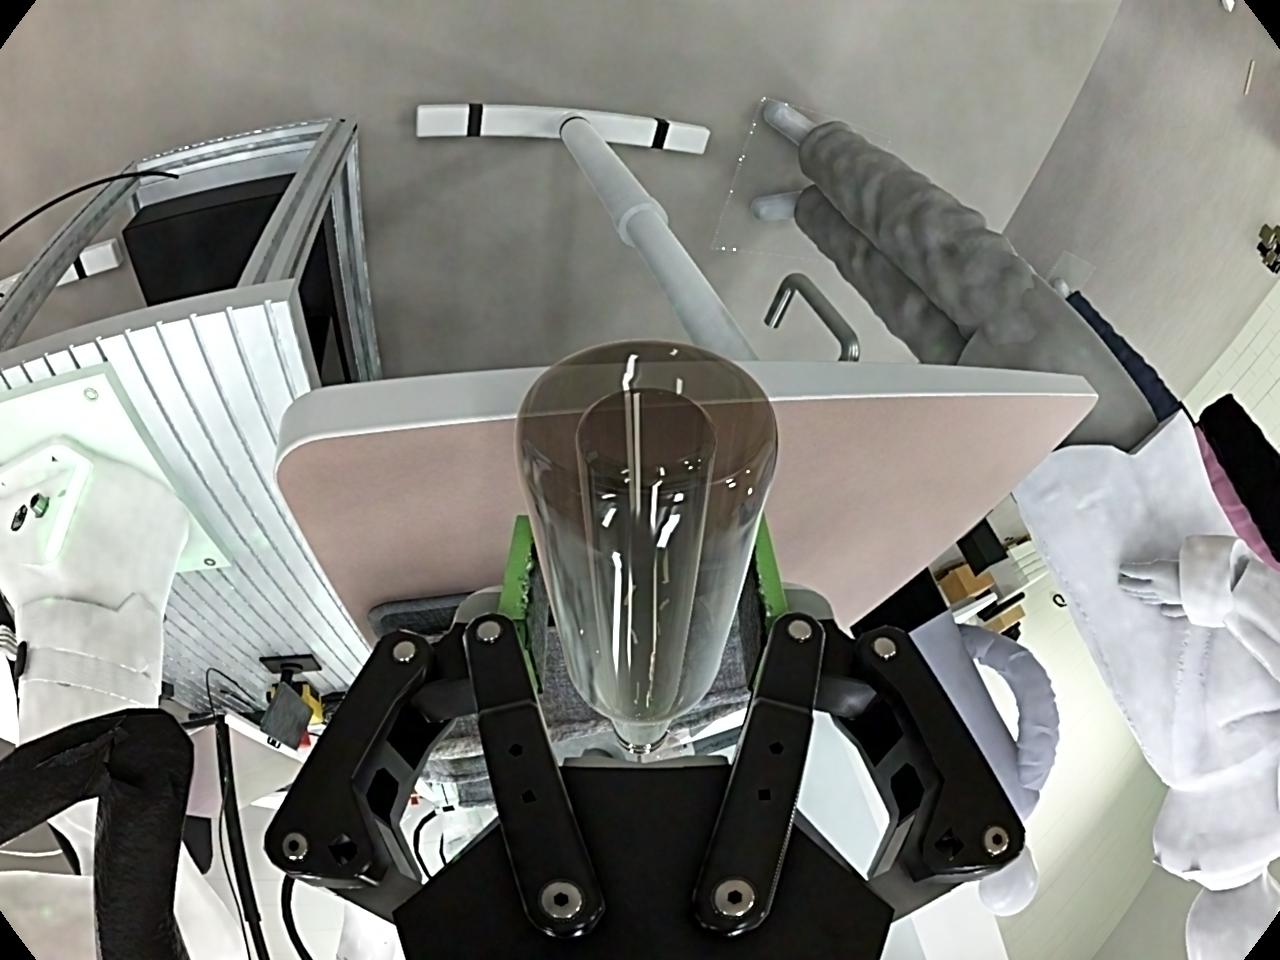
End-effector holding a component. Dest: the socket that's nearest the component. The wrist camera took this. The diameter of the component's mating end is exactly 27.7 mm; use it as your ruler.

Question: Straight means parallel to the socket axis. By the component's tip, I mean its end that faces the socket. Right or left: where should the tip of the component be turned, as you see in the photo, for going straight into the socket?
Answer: left
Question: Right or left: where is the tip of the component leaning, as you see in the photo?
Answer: right
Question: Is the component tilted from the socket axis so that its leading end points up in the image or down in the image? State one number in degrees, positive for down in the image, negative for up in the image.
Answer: +6
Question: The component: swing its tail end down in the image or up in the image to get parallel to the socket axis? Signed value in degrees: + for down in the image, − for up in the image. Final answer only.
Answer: +6
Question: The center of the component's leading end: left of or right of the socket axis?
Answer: left
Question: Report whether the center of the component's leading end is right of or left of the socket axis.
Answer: left
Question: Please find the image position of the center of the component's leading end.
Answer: (641, 731)
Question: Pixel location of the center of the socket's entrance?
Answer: (603, 763)
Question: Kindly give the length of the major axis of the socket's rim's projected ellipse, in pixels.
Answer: 47 px
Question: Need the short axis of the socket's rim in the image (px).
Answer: 44 px
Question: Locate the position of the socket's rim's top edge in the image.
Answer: (603, 741)
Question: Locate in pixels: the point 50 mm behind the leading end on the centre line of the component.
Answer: (641, 695)
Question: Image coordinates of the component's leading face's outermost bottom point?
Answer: (641, 755)
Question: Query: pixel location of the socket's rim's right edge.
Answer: (626, 764)
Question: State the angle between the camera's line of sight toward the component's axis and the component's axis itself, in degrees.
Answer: 17°
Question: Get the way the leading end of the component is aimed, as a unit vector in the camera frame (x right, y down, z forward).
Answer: [0.00, 0.70, 0.72]
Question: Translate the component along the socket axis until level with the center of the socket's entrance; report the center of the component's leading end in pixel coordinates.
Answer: (597, 763)
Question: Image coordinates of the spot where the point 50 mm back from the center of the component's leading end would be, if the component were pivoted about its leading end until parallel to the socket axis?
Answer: (670, 708)
